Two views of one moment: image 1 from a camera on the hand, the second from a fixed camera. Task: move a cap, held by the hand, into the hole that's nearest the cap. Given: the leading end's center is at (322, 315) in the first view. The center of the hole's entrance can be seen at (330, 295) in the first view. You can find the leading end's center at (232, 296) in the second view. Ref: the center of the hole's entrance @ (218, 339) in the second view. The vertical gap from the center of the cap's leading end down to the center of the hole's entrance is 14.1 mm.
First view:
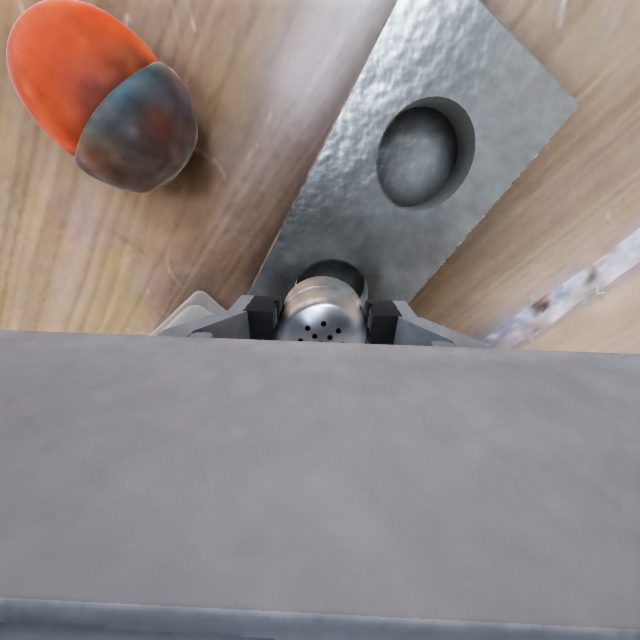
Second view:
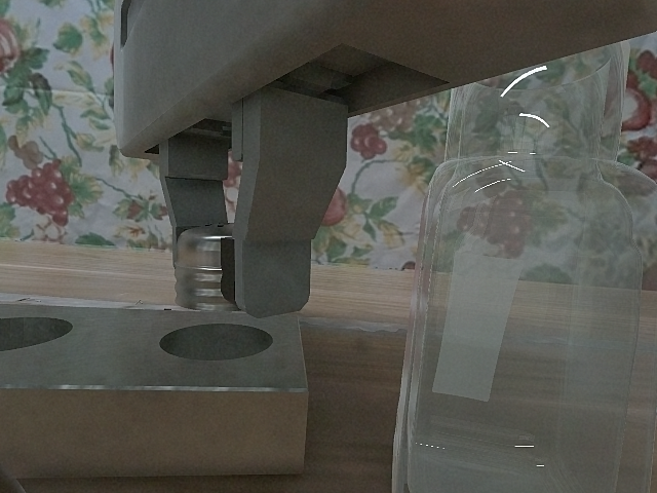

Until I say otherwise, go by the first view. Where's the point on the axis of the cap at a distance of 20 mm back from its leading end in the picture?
(321, 339)
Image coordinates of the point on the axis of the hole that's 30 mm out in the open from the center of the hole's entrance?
(331, 330)
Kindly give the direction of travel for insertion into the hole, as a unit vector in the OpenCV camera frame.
[0.03, -0.49, 0.87]
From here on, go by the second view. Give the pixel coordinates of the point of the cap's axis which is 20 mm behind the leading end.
(232, 231)
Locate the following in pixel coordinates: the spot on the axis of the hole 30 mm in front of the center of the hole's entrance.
(223, 243)
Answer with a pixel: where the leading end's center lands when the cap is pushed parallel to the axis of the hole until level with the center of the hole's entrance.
(230, 341)
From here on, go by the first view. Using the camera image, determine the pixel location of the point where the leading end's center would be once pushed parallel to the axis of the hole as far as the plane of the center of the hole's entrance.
(323, 300)
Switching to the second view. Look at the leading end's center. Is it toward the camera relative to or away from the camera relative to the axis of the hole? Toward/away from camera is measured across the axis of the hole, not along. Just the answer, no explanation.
toward
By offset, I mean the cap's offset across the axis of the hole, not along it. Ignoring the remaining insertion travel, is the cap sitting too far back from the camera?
No.
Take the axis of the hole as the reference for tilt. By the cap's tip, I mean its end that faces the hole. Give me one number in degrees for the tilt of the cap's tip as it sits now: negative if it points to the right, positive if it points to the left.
-3.6°
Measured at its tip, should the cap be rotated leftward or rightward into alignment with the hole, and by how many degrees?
Leftward, 3.6°
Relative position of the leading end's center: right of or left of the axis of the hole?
right
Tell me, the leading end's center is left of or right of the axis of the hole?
right
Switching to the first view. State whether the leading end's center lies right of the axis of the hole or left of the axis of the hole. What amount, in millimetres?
left, 3 mm
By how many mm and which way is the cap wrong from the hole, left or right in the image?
3 mm left
